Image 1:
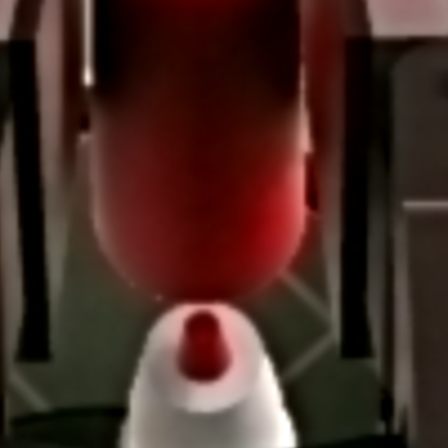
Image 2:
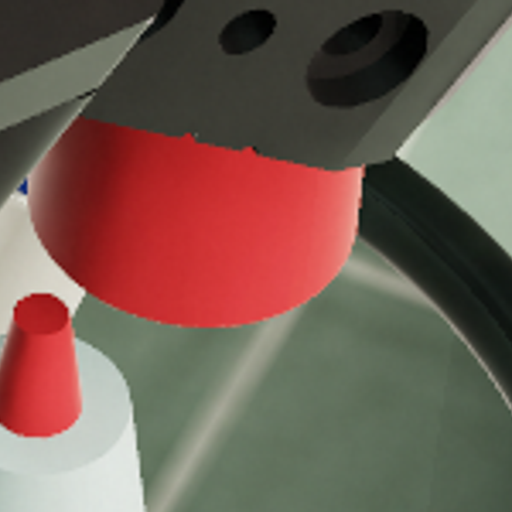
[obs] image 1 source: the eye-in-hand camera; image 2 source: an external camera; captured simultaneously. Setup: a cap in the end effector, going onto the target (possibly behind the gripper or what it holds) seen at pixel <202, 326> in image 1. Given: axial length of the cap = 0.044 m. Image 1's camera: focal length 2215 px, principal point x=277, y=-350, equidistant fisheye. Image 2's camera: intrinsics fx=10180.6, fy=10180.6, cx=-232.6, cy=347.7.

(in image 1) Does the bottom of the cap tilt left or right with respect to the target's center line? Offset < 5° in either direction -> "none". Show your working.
Bottom at x=199, y=210
30 mm back along its center line: x=194, y=15
If it were straight, that would be at x=192, y=33
The difference has a component of 2.6 px right
At about 14.4 px/mm, that's 2.6 / 14.4 = 0.2 mm
Its top leans asin(0.2 / 30) = 0° that way
=> none

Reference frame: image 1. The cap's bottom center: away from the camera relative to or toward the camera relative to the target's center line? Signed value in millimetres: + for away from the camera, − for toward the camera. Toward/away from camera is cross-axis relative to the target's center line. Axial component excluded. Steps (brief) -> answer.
Image 1: bottom at x=199, y=210, target at x=202, y=326
Image 2: bottom at x=191, y=207, target at x=41, y=314
Let g be the gap along the axis, d the offset away from image 1's camera, and s the offset to the right in image 1
s ≈ 0.1 mm
In image 1 it looks 9.5 mm out along the axis: 0.36 g + 0.93 d = 9.5
In image 2 it looks 6.1 mm out along the axis: 0.66 g + 0.34 d - 0.67 s = 6.1
Solving: g = 5.1 mm, d = 8.2 mm
=> 8.2

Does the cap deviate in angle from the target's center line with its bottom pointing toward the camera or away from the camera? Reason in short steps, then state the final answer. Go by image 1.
Bottom at x=199, y=210
30 mm back along its center line: x=194, y=15
If it were straight, that would be at x=192, y=33
The difference has a component of 18.4 px away from the camera
At about 12.53 px/mm, that's 18.4 / 12.53 = 1.5 mm
Its top leans asin(1.5 / 30) = 3° that way, so its bottom points toward the camera
=> toward
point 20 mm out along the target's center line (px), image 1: x=198, y=228
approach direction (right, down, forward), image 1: [-0.02, 0.63, 0.78]
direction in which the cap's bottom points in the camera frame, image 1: [-0.02, 0.66, 0.75]
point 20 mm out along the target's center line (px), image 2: x=59, y=51
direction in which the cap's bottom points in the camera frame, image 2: [-0.07, 0.67, 0.74]
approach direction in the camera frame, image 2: [-0.03, 0.66, 0.75]
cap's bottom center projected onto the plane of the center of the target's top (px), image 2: x=186, y=272
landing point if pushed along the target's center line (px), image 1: x=200, y=235
